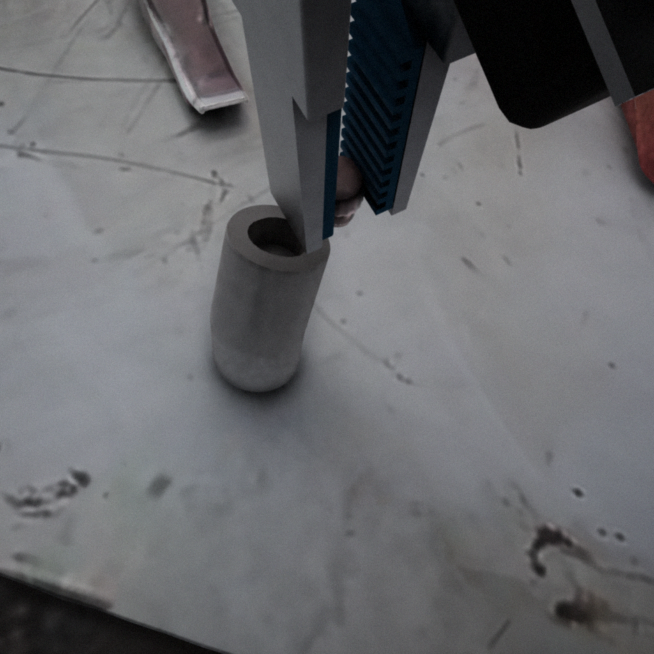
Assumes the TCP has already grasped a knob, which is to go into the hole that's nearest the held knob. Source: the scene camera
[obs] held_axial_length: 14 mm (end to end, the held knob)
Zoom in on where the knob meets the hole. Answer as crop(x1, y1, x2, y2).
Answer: crop(180, 110, 430, 360)
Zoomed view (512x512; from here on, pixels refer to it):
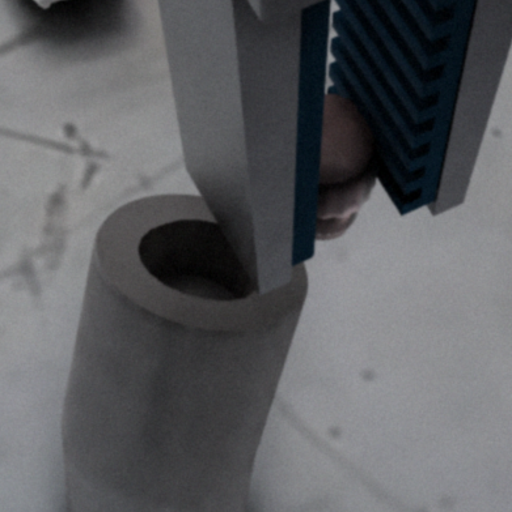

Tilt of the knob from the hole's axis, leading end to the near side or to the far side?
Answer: Far side

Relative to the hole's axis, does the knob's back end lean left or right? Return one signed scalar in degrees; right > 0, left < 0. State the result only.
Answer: -8

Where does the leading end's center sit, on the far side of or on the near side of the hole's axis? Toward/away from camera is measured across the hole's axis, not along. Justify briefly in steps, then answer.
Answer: Leading end at [320, 212], hole at [203, 259]
Gap along the axis ≈ 11.1 mm
Pushed straight in, it lands at [295, 291]
Its miss has a component of 5.5 px to the near side
Scale that way ≈ 5.36 px/mm
Offset = 5.5 / 5.36 = 1.0 mm
=> Near side

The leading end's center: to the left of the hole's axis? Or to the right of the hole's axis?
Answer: Right

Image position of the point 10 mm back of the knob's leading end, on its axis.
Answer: [324, 161]

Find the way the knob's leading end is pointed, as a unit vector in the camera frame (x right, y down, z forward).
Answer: [-0.03, 0.38, 0.92]

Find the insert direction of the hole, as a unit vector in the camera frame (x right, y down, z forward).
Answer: [-0.24, 0.70, 0.68]

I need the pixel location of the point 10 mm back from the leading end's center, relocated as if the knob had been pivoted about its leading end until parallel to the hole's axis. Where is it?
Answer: [344, 135]

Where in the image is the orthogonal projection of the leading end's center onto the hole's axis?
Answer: [223, 179]
